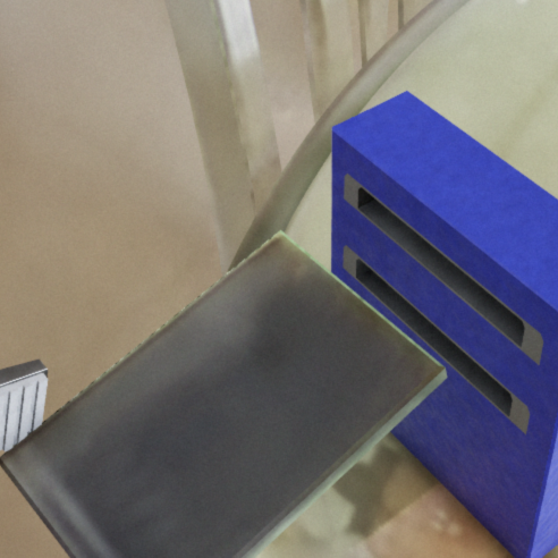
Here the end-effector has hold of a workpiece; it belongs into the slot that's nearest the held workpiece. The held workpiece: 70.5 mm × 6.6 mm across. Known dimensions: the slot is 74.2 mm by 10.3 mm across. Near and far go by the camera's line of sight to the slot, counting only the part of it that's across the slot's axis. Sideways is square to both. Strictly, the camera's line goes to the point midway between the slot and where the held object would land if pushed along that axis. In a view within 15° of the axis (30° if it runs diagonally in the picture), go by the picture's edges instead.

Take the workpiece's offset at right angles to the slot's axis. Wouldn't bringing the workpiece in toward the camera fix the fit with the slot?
No
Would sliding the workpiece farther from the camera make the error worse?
No
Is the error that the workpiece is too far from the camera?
No
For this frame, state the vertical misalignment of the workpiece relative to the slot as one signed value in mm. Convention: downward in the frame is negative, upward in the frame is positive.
+2.1 mm
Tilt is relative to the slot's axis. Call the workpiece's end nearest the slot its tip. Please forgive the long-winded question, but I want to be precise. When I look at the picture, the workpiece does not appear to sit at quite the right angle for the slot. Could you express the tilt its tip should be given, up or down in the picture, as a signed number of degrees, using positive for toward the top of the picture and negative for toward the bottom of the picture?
-10°
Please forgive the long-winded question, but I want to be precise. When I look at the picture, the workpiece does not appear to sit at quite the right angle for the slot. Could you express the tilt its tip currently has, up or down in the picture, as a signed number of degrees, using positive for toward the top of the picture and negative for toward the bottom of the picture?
+10°
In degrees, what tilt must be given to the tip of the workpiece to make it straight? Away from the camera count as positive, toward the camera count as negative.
+9°
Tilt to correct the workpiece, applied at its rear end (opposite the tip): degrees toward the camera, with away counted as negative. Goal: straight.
9°
